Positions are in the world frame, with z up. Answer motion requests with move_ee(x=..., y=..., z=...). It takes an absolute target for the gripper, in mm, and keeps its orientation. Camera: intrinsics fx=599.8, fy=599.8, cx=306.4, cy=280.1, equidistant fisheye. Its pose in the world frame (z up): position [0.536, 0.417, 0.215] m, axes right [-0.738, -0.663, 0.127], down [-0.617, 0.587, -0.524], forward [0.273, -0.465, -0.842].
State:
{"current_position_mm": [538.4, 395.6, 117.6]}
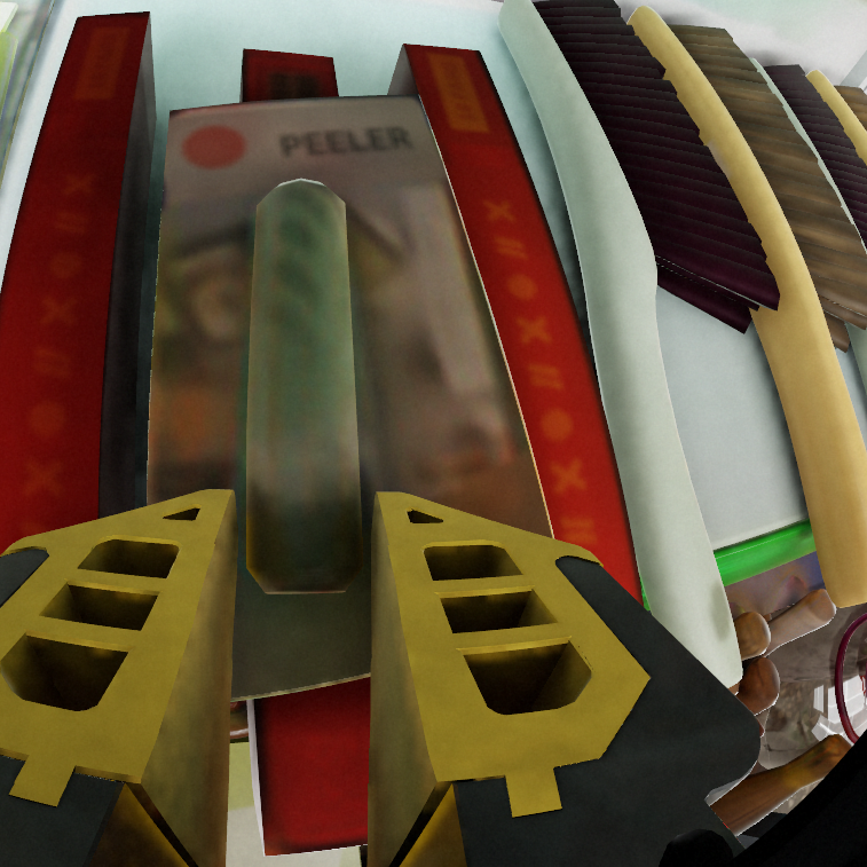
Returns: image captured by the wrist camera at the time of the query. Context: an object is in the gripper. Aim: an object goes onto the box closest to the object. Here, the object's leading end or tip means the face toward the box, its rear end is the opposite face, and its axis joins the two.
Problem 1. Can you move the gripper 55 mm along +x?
move_ee(x=593.4, y=395.6, z=117.6)
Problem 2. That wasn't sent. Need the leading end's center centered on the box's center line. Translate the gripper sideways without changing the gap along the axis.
move_ee(x=538.4, y=395.4, z=117.6)
